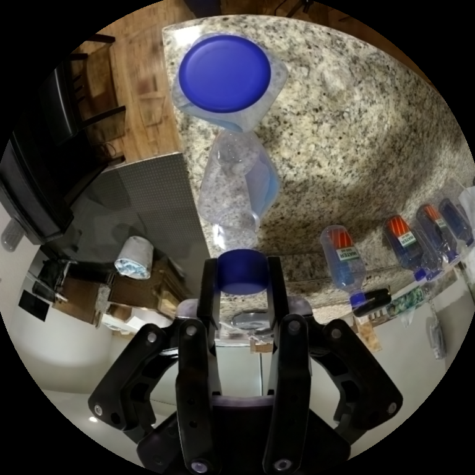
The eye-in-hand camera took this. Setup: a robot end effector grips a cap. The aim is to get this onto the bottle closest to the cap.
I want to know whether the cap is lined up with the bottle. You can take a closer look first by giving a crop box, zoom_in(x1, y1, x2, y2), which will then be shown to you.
zoom_in(180, 200, 280, 300)
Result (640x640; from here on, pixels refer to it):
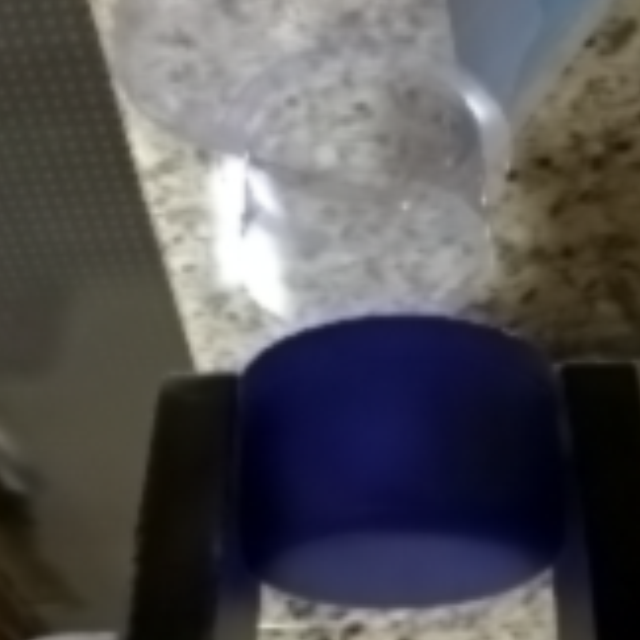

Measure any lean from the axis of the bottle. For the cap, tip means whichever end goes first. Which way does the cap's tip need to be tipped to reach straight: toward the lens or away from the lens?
Away from the lens, by 6.5°.

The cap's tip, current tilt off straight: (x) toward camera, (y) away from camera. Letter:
x

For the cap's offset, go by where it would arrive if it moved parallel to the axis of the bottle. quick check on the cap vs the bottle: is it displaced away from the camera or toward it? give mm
away from the camera, 4.4 mm

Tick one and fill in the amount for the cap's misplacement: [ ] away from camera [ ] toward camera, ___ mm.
Away from camera, 4.4 mm
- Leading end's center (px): (397, 391)
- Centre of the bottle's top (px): (366, 262)
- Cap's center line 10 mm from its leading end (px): (399, 488)
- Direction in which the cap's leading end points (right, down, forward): [-0.01, -0.83, 0.56]
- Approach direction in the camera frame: [-0.02, -0.76, 0.65]
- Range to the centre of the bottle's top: 10.9 cm
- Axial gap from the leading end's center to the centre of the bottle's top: 0.0127 m
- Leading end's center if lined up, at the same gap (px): (368, 367)
